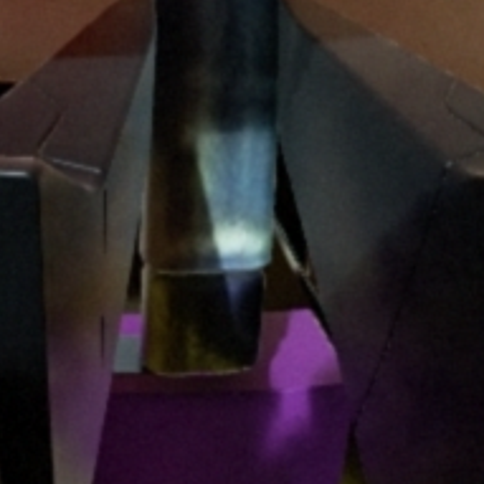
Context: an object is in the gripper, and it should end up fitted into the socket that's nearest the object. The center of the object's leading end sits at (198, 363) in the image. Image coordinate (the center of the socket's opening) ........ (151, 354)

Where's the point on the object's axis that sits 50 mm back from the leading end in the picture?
(213, 22)
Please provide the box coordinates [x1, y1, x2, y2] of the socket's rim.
[92, 337, 212, 372]
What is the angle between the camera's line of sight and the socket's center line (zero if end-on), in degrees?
62 degrees
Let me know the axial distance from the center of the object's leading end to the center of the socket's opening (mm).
4.1 mm
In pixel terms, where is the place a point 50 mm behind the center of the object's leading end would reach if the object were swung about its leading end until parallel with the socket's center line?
(214, 23)
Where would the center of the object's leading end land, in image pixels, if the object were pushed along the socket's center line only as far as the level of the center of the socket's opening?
(196, 386)
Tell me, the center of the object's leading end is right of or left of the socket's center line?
Right
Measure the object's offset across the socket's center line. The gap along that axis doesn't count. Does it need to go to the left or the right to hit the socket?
left
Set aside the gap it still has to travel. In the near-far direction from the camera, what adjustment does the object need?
Move it farther from the camera.
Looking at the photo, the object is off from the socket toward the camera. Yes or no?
Yes
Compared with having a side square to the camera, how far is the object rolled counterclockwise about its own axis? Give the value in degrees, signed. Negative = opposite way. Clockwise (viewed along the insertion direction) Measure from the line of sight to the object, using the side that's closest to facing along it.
11
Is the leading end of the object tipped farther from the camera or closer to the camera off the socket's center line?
Closer
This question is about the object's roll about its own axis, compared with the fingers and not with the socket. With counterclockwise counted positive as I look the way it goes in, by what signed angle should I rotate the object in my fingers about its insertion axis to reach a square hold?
-5°
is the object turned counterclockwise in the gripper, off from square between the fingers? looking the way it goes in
yes
